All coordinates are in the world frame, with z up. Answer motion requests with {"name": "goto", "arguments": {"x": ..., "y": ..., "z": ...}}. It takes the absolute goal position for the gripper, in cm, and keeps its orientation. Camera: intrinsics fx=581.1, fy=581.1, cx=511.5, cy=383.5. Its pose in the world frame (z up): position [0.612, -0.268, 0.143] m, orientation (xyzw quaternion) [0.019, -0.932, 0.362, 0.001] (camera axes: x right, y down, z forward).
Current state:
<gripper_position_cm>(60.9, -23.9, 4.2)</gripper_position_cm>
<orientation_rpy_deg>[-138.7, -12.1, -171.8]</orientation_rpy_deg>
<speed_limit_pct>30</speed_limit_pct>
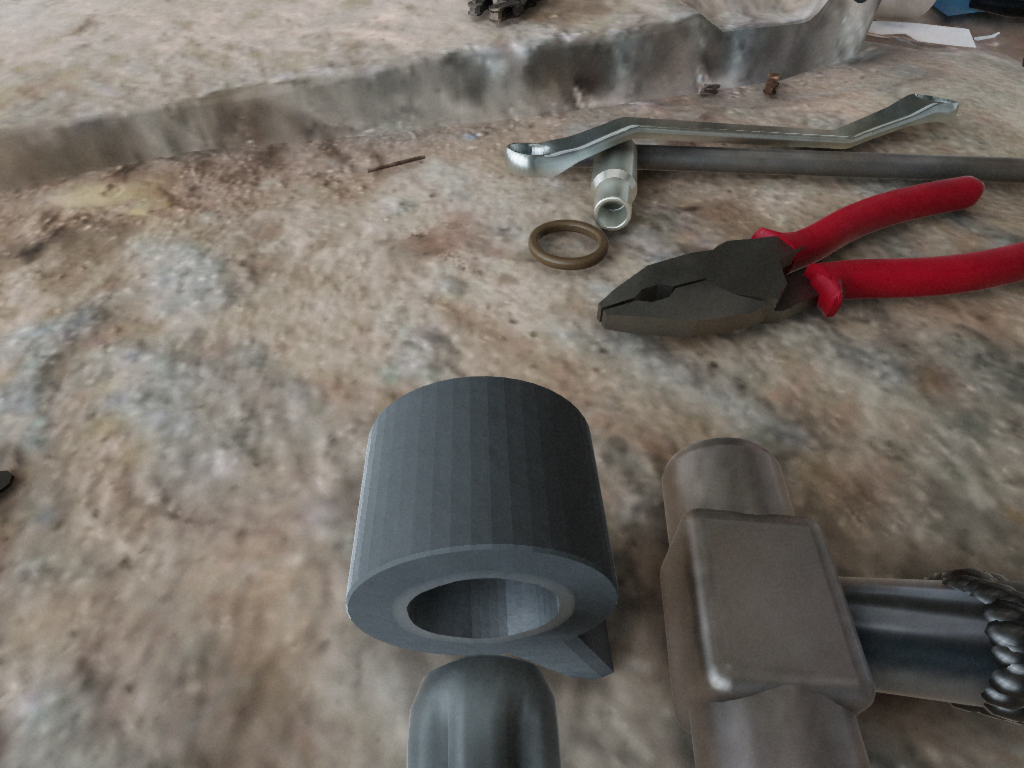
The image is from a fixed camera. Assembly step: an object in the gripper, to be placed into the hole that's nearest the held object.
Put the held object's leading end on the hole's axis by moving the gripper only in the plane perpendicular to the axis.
{"name": "goto", "arguments": {"x": 60.9, "y": -23.9, "z": 3.9}}
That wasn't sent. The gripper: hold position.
{"name": "goto", "arguments": {"x": 60.9, "y": -23.9, "z": 4.2}}
